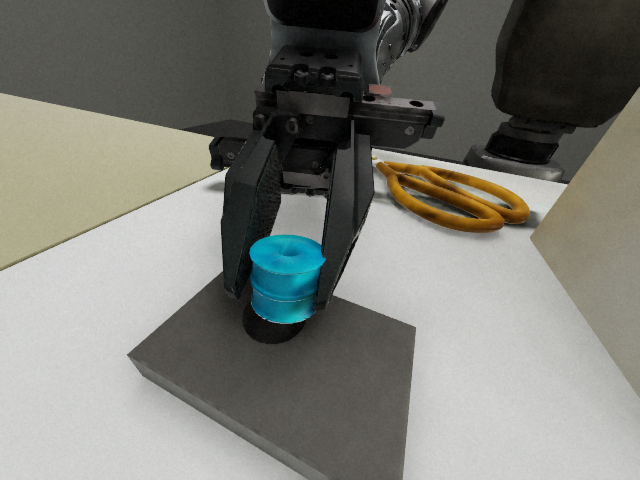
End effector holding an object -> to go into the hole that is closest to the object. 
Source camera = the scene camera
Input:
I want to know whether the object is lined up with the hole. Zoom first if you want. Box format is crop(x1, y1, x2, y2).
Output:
crop(210, 220, 390, 400)
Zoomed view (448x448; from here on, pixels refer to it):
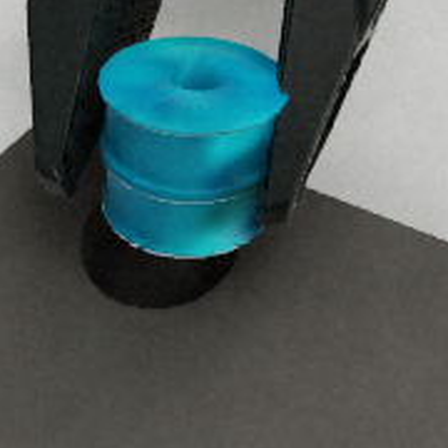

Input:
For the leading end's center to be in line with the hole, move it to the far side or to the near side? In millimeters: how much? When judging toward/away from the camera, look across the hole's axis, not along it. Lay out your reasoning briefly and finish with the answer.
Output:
Leading end at (189, 193), hole at (162, 234)
Gap along the axis ≈ 10.9 mm
Pushed straight in, it lands at (188, 248)
Its miss has a component of 15.4 px to the near side
Scale that way ≈ 6.38 px/mm
Offset = 15.4 / 6.38 = 2.4 mm
So: Far side, 2.4 mm

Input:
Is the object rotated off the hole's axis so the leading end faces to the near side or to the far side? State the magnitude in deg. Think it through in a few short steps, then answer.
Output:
Leading end at (189, 193)
10 mm back along its center line: (193, 125)
If it were straight, that would be at (190, 134)
The difference has a component of 10.1 px to the far side
At about 6.22 px/mm, that's 10.1 / 6.22 = 1.6 mm
Its back end leans asin(1.6 / 10) = 9° that way, so its leading end points to the near side
So: Near side, 9°

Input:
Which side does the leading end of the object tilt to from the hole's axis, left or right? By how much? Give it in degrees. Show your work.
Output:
Leading end at (189, 193)
10 mm back along its center line: (193, 125)
If it were straight, that would be at (190, 134)
The difference has a component of 3.7 px right
At about 8.95 px/mm, that's 3.7 / 8.95 = 0.4 mm
Its back end leans asin(0.4 / 10) = 2° that way, so its leading end points left
So: Left, 2°

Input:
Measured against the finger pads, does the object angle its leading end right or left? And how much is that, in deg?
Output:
Left, 1°
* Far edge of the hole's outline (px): (163, 174)
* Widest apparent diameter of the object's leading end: 172 px
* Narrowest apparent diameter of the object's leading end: 115 px
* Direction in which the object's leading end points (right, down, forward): [-0.11, 0.89, 0.44]
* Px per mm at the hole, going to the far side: 6.3
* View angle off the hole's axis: 36°
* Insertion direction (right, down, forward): [-0.09, 0.81, 0.59]
